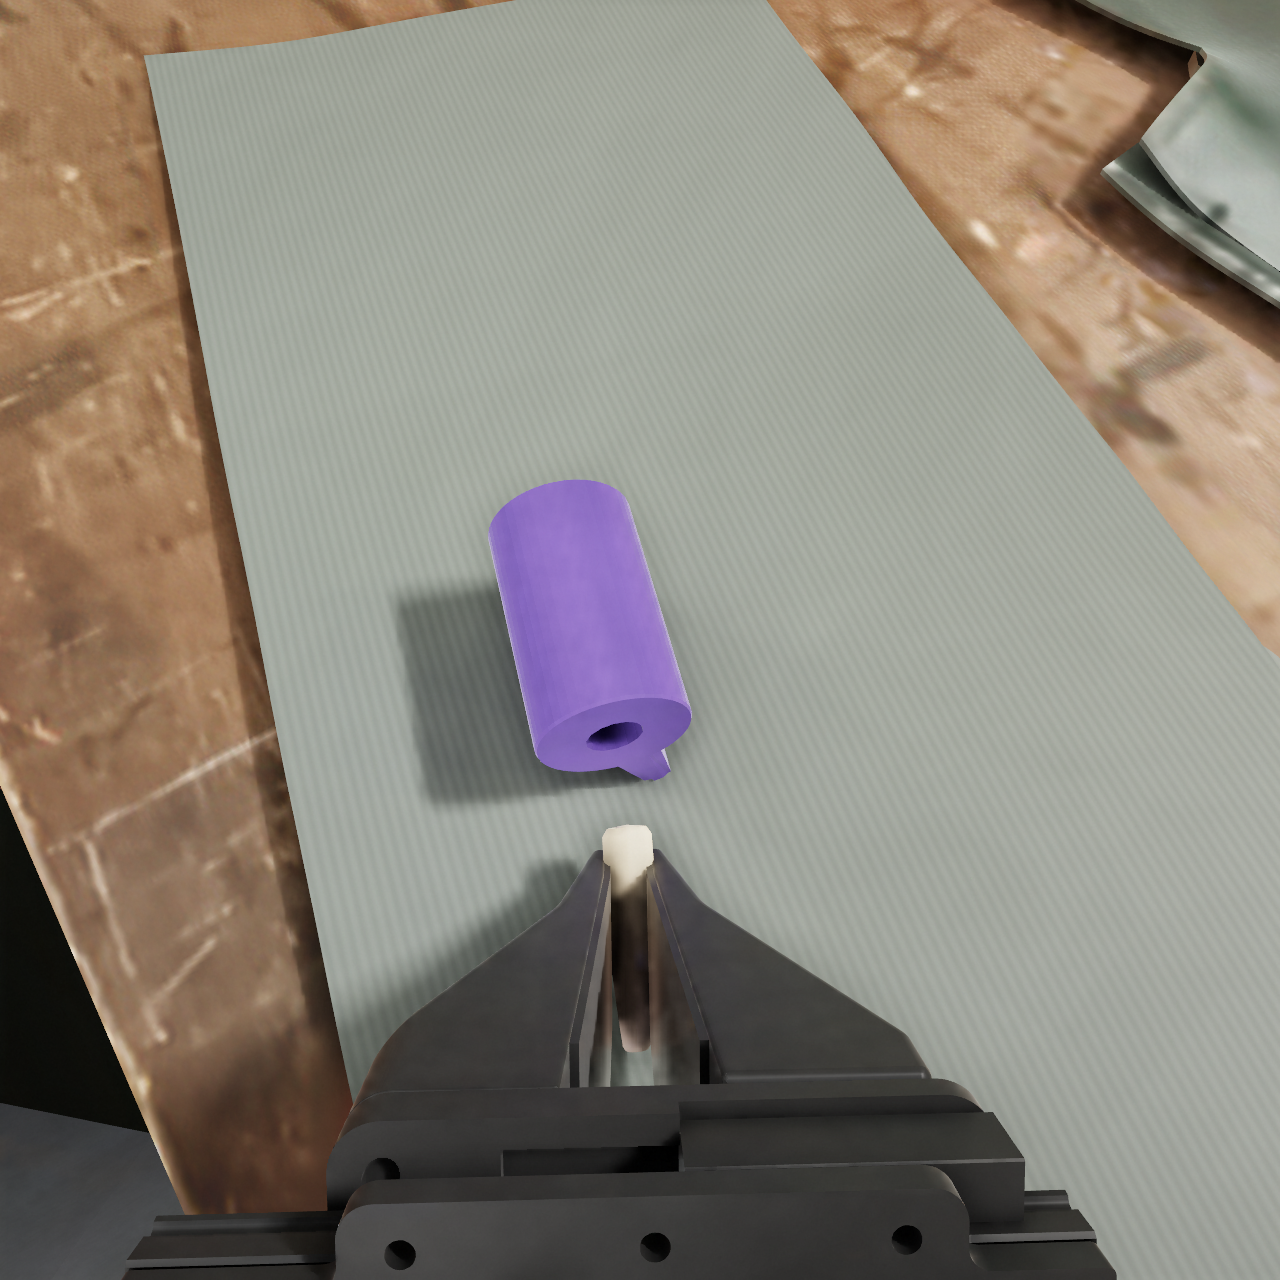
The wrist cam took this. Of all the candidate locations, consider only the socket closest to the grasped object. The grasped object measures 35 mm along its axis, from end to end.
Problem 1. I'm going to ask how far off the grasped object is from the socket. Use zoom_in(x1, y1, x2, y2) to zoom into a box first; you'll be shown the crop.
zoom_in(470, 650, 830, 1010)
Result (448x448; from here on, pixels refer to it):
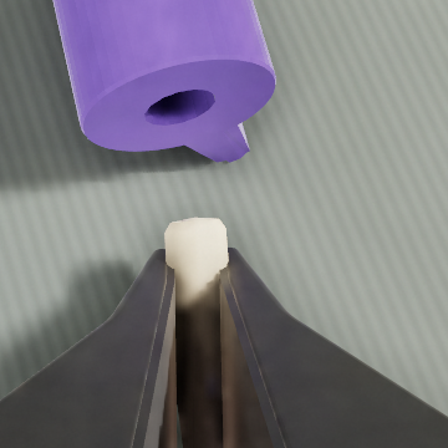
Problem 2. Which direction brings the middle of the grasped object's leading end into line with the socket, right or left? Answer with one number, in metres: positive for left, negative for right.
-0.0018
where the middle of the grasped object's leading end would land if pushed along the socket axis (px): (171, 127)
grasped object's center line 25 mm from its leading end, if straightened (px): (242, 405)
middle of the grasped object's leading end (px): (194, 217)
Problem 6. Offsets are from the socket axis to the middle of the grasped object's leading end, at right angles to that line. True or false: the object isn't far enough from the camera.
False
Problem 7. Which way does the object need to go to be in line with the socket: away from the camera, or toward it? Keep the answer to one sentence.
It needs to go toward the camera.
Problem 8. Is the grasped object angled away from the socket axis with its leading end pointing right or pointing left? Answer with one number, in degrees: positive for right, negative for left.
+11
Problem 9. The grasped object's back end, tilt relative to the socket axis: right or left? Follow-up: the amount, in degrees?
left, 11°
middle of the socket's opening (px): (180, 107)
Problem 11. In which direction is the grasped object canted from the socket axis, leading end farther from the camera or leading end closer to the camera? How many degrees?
closer, 16°
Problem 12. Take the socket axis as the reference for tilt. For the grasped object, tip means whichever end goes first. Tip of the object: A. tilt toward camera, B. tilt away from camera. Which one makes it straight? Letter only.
B
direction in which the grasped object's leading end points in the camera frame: [-0.07, -0.97, 0.22]
